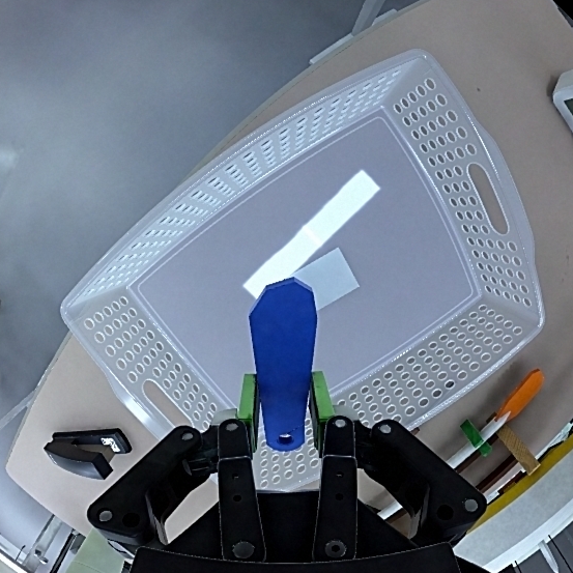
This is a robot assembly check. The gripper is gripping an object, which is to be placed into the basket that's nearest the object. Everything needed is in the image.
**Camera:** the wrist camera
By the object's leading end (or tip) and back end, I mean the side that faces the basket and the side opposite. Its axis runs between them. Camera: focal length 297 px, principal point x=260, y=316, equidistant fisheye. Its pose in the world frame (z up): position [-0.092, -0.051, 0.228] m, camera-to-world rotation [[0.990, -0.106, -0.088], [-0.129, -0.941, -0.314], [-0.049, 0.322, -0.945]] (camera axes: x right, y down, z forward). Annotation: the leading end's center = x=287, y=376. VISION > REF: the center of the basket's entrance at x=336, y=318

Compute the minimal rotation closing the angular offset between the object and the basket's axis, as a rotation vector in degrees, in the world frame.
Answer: [-7, 0, 0]
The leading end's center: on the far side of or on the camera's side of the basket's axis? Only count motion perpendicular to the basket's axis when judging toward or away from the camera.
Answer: Far side
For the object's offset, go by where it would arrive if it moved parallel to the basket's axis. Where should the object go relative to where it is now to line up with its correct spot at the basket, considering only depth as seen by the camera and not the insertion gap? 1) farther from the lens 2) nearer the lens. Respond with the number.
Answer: 2
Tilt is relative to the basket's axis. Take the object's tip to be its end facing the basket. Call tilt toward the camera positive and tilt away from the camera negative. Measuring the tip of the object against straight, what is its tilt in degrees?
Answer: +6.8°
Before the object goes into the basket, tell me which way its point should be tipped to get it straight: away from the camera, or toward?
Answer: Away
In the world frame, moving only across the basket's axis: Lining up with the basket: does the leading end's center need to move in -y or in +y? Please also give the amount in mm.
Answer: +y, 26.3 mm
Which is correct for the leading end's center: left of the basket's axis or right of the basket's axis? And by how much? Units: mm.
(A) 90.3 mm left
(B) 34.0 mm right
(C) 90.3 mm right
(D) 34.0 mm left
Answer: D
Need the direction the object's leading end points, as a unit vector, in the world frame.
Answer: [0.00, 0.12, -0.99]
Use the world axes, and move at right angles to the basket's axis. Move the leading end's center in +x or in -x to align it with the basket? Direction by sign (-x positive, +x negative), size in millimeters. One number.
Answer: -29.9
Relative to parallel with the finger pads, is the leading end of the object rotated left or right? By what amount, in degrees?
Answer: Left, 0.3°
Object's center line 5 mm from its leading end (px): x=287, y=382
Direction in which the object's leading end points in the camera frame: [0.03, -0.43, 0.90]
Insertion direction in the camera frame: [0.05, -0.32, 0.95]
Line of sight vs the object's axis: 37.5°
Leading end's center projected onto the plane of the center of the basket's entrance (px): x=286, y=366
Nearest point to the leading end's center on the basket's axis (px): x=340, y=326
